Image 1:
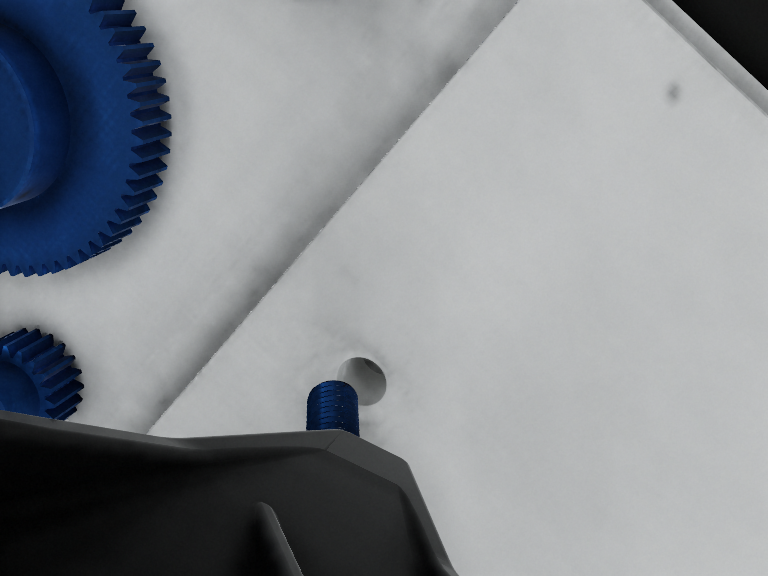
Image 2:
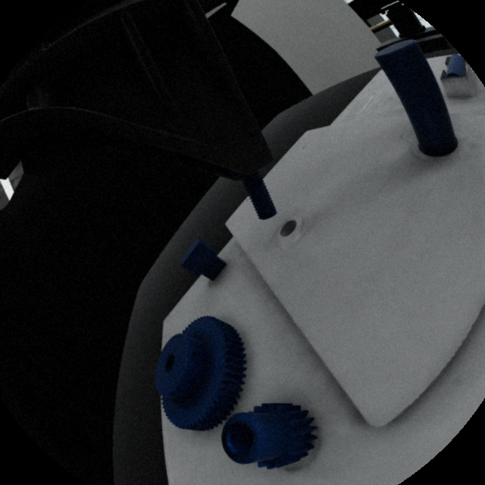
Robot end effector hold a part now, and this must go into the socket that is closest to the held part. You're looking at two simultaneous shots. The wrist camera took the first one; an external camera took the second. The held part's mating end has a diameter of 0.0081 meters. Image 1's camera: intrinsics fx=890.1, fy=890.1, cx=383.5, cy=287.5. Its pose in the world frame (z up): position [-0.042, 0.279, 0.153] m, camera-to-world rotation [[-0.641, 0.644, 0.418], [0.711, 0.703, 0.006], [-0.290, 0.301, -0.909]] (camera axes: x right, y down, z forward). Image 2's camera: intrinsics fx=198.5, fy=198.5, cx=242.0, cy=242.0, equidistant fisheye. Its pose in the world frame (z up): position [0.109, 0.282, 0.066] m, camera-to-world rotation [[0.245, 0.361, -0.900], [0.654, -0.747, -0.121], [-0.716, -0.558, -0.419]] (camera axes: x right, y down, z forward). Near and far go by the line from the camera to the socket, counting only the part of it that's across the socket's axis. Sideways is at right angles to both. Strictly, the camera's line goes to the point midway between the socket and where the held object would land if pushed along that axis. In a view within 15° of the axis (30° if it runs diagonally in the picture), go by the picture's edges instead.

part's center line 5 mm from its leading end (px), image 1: (332, 418)
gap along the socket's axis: 11.1 mm
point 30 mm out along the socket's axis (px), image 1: (294, 465)
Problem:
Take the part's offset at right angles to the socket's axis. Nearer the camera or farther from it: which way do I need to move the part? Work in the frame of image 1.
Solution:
Farther from it.
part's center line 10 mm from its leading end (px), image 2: (258, 193)
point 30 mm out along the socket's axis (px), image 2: (238, 181)
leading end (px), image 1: (332, 399)
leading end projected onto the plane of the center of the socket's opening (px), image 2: (284, 231)
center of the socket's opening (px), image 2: (288, 228)
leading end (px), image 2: (268, 215)
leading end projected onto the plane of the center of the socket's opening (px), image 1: (354, 372)
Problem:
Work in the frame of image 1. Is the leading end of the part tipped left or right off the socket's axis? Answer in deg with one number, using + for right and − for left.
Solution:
-23
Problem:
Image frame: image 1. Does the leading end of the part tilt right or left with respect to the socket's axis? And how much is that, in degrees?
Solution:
23 degrees left
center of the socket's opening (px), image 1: (361, 382)
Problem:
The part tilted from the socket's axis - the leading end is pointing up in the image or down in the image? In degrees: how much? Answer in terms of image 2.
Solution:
22 degrees down
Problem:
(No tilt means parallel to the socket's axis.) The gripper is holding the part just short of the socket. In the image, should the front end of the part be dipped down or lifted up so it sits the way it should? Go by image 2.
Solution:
up
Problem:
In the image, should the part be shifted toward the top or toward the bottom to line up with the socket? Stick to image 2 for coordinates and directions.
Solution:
Toward the top
